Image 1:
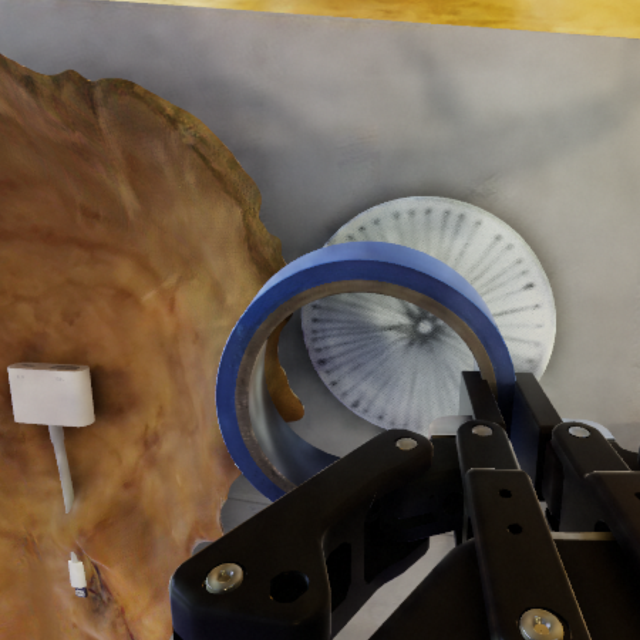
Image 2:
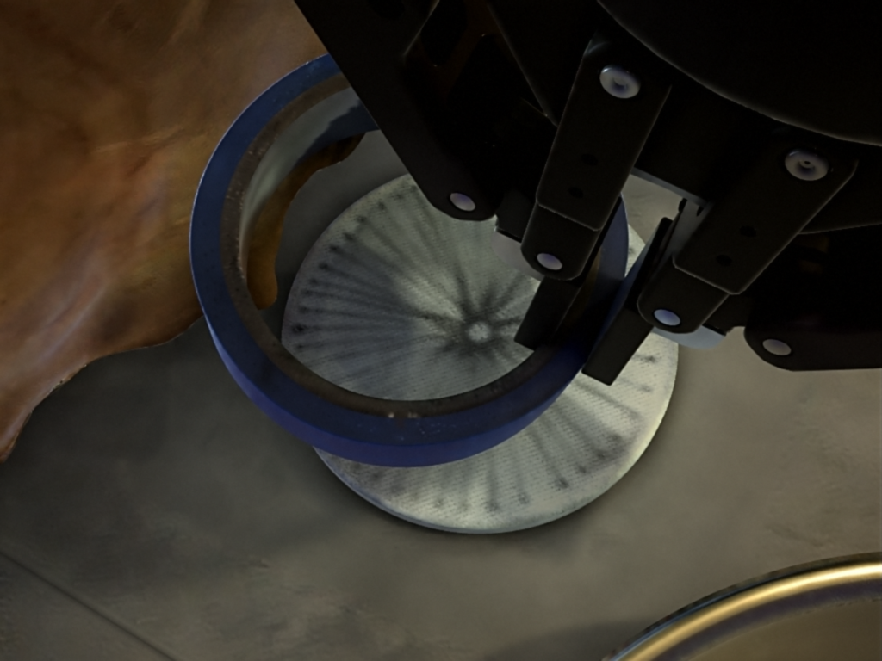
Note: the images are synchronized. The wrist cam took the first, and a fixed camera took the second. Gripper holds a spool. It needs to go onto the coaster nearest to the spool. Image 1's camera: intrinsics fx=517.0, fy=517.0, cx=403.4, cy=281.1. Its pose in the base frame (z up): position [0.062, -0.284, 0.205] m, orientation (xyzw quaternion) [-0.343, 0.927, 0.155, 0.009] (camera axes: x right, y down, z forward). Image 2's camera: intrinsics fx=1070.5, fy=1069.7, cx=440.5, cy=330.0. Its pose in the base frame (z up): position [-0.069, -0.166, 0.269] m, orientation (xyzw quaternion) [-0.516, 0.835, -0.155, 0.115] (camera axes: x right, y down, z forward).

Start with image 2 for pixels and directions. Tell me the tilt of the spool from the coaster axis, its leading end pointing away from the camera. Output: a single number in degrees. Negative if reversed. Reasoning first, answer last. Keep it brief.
Leading end at (406, 269)
20 mm back along its center line: (410, 235)
If it were straight, that would be at (400, 230)
The difference has a component of 5.9 px towards the camera
At about 4.09 px/mm, that's 5.9 / 4.09 = 1.4 mm
Its rear end leans asin(1.4 / 20) = 4° that way, so its leading end points away from the camera
Answer: 4
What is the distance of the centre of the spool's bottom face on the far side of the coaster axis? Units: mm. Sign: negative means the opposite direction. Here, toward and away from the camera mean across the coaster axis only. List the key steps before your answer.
Image 2: leading end at (406, 269), coaster at (478, 331)
Image 1: leading end at (369, 371), coaster at (424, 326)
Let g be the gap along the axis, d the offset away from image 2's camera, and s the offset to the right in image 2
s ≈ -16.8 mm
In image 2 it looks 14.4 mm out along the axis: 0.38 g + 0.92 d + 0.07 s = 14.4
In image 1 it looks 20.0 mm out along the axis: 0.37 g - 0.71 d - 0.59 s = 20.0
Solving: g = 33.3 mm, d = 3.2 mm
Answer: 3.2
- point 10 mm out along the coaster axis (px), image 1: (422, 335)
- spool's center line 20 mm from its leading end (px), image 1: (365, 401)
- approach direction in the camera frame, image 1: [0.12, -0.28, 0.95]
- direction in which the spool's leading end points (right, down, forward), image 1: [0.00, -0.30, 0.95]
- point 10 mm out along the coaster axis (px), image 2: (478, 316)
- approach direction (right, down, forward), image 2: [0.03, 0.38, 0.93]
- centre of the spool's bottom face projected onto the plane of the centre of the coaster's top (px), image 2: (413, 324)
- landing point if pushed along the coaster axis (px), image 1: (384, 335)
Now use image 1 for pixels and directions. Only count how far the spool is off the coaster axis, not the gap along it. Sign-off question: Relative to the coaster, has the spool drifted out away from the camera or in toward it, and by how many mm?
Out away from the camera, 9.5 mm
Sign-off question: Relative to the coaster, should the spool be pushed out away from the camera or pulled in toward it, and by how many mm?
In toward the camera, 9.5 mm
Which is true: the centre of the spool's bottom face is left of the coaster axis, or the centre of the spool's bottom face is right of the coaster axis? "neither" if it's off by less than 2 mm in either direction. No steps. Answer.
left
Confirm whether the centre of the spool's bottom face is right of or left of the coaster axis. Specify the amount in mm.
left, 14.3 mm
